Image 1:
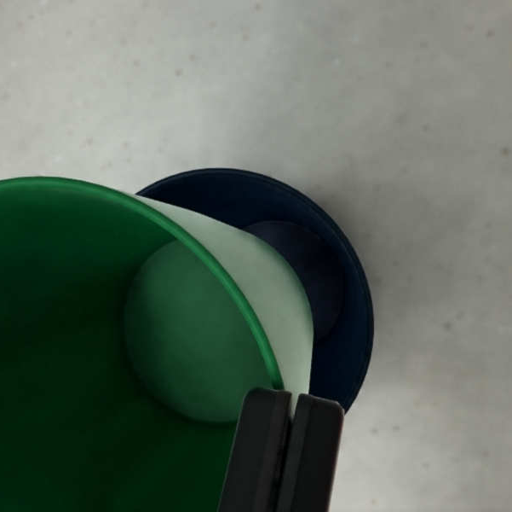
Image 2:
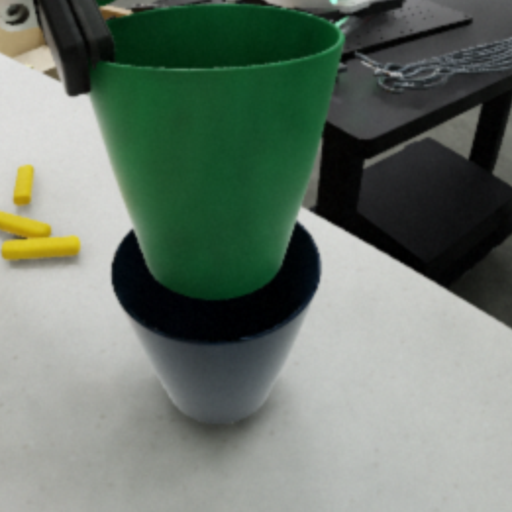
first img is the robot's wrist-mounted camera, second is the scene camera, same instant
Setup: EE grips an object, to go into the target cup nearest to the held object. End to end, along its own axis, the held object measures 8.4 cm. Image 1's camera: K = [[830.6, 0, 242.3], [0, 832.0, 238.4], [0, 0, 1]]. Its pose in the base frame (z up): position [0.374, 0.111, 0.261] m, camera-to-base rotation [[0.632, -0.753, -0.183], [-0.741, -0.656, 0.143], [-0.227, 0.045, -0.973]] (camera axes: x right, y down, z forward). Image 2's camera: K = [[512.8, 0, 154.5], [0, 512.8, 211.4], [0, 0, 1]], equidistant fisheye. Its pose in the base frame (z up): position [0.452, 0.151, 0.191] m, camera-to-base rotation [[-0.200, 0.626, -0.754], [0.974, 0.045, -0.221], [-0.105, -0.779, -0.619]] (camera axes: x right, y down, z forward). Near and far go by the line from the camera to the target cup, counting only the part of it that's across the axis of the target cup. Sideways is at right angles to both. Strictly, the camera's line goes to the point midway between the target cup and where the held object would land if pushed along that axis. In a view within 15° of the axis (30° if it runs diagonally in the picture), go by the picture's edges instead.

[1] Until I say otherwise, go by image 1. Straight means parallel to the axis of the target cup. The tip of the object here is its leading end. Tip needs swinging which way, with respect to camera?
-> Away from the camera.
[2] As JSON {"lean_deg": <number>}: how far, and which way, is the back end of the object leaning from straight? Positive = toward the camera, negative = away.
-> {"lean_deg": -5}
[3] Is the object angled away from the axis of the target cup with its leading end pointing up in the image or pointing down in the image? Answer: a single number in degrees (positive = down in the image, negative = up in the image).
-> -1
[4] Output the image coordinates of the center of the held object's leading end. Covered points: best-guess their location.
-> [214, 326]
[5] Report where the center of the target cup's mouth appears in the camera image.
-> [216, 322]
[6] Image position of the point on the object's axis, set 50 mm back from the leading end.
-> [133, 379]
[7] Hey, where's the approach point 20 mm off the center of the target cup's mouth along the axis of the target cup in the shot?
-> [194, 334]
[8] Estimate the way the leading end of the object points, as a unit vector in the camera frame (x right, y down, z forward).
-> [0.28, -0.10, 0.95]
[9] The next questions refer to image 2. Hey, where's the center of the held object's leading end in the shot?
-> [214, 252]
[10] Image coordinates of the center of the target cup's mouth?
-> [215, 259]
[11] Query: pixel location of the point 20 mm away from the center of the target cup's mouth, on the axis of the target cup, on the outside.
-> [214, 218]
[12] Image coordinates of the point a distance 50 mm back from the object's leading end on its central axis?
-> [211, 129]
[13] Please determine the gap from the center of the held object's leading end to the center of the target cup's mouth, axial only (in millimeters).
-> 3 mm
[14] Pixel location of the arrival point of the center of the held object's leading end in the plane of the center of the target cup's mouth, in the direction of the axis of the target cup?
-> [214, 258]
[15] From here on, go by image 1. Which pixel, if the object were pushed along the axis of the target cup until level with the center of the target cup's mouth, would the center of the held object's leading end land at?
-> [217, 324]
